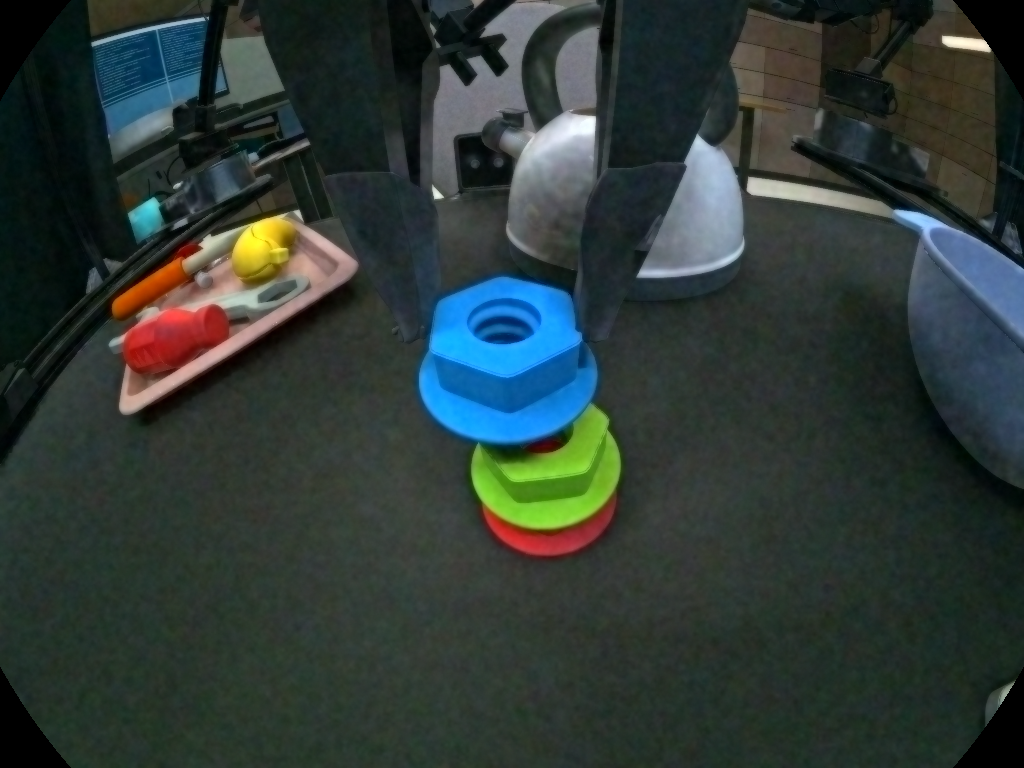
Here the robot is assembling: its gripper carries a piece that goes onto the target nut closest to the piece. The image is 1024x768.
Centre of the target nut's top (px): (542, 427)
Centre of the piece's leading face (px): (507, 372)
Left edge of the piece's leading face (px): (420, 380)
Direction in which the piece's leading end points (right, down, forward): [0.04, 0.68, 0.73]
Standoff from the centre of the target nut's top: 11.6 mm
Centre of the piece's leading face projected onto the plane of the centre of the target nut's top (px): (514, 413)

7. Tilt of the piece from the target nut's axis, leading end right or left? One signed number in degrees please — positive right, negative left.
-4

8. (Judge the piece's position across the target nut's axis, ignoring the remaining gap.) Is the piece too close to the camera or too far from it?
Too far

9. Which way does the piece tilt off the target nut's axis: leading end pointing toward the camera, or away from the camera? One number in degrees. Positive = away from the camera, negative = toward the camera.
+4

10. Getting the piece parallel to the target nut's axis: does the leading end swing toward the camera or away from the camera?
Toward
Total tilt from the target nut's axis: 5°
